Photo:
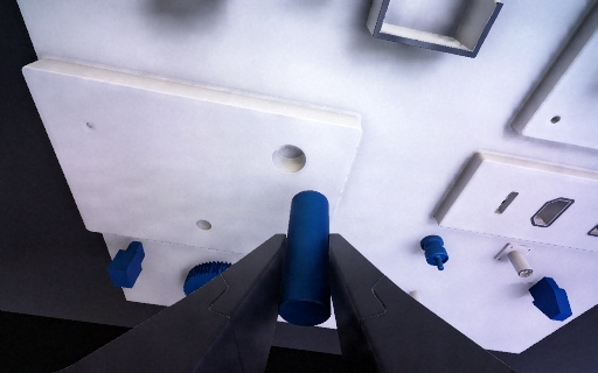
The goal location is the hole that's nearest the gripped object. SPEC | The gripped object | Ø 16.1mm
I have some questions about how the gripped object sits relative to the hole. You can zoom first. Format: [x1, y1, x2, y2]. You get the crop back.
[150, 83, 440, 373]
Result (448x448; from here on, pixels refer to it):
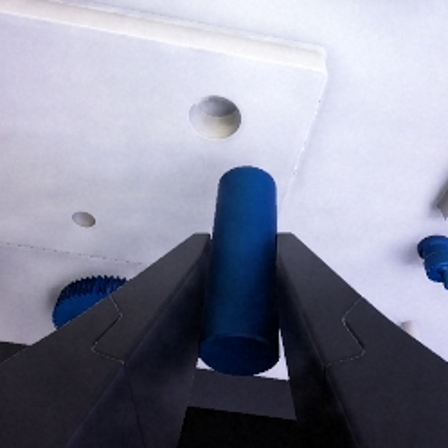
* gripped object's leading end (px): (247, 187)
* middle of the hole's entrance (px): (214, 118)
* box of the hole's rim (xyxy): [188, 96, 240, 139]
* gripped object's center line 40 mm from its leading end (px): (240, 315)
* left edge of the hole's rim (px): (188, 116)
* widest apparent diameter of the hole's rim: 52 px
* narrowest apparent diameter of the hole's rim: 43 px
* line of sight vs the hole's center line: 34.5 degrees
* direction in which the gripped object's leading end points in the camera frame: [0.06, -0.63, 0.77]
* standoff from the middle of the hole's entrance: 2.89 cm
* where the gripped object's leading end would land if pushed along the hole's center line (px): (249, 127)
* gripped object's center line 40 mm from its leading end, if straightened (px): (242, 315)

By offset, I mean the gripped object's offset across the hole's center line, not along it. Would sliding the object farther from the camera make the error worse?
Yes

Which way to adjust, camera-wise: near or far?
Near.

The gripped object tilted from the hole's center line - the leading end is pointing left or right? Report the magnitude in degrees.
right, 0.7 degrees
